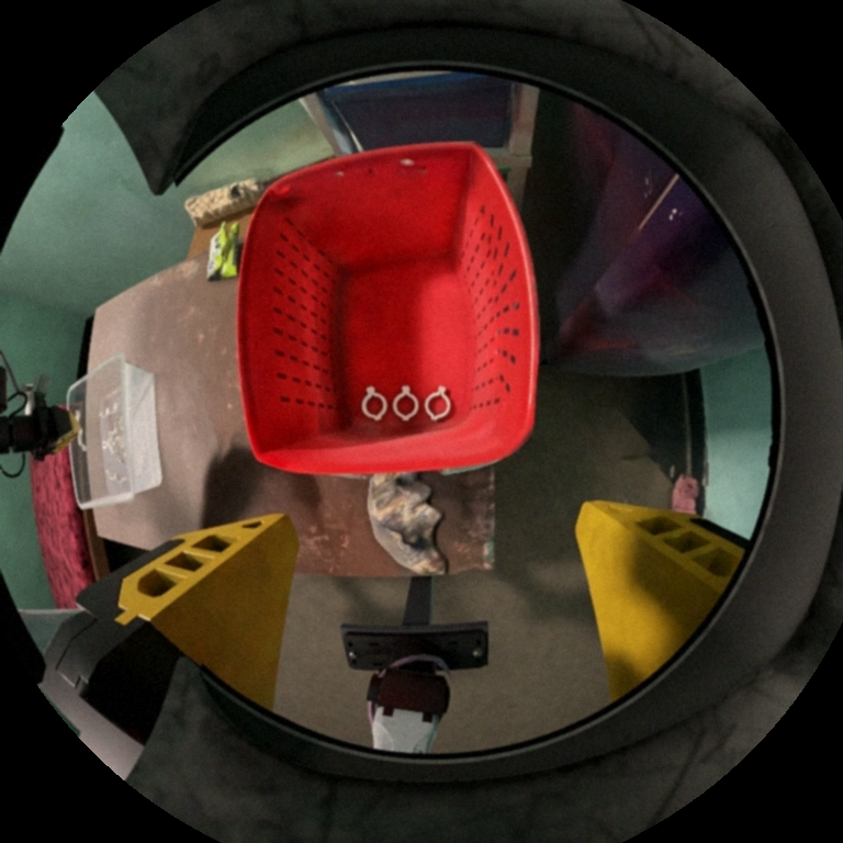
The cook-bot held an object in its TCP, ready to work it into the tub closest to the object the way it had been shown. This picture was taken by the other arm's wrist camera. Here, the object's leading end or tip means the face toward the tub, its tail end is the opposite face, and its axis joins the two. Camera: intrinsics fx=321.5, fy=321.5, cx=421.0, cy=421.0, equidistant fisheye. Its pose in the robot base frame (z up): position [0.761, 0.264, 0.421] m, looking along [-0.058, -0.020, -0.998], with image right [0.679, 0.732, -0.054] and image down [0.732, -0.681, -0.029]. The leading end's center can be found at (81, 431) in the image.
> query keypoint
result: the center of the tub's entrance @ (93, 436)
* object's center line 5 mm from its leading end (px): (79, 431)
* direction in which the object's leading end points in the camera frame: [0.10, -0.02, 0.99]

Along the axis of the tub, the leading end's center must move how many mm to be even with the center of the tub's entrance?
Unclear at this size: about 0 to 28 mm. A closer look would help.
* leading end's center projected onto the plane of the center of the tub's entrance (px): (84, 431)
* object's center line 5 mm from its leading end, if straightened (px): (79, 431)

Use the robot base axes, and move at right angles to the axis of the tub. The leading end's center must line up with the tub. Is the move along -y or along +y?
+y

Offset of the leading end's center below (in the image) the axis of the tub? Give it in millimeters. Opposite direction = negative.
-9

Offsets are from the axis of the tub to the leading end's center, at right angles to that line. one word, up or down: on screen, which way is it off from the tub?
up

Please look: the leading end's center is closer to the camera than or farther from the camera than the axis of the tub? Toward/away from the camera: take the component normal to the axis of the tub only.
farther

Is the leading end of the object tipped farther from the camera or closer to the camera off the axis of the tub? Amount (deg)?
closer, 2.8°

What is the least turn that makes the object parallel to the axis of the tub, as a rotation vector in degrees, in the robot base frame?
[-4, 0, 0]

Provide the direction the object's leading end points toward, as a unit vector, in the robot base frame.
[0.00, 0.07, -1.00]

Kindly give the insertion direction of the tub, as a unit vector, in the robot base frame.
[0.00, 0.00, -1.00]
